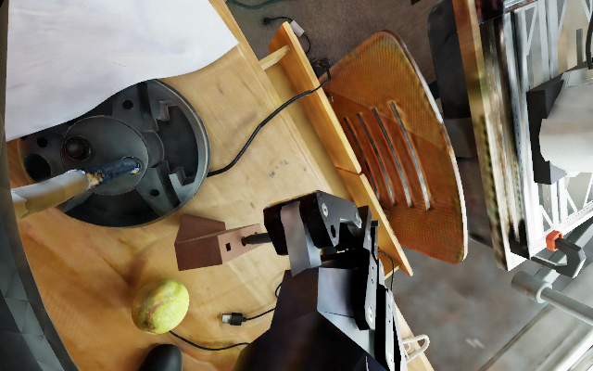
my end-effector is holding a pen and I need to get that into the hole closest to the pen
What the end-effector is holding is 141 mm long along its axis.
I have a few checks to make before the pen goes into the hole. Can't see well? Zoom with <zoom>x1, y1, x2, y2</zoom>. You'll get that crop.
<zoom>200, 190, 300, 290</zoom>
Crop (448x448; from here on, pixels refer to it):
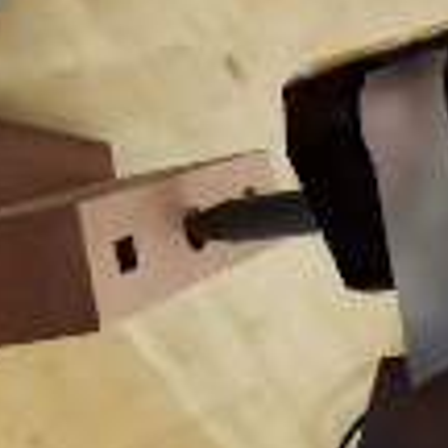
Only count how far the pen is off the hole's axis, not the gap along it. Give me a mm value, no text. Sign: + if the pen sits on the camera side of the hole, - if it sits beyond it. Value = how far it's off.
3
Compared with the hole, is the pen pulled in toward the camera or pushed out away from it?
Pulled in
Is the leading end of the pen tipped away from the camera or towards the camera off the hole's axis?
away
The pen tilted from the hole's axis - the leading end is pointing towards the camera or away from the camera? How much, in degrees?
14 degrees away
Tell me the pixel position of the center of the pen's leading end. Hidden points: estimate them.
(191, 226)
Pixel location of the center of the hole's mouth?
(195, 228)
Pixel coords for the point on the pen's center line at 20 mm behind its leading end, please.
(256, 218)
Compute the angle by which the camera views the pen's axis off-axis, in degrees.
45
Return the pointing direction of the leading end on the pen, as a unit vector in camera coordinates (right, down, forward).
[-0.83, 0.21, 0.52]
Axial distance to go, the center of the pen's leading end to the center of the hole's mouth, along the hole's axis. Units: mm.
1 mm
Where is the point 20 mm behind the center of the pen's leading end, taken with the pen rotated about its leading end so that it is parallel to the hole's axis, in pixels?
(268, 212)
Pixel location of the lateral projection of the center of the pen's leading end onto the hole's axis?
(199, 227)
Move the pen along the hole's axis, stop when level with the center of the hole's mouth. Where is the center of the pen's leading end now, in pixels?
(187, 227)
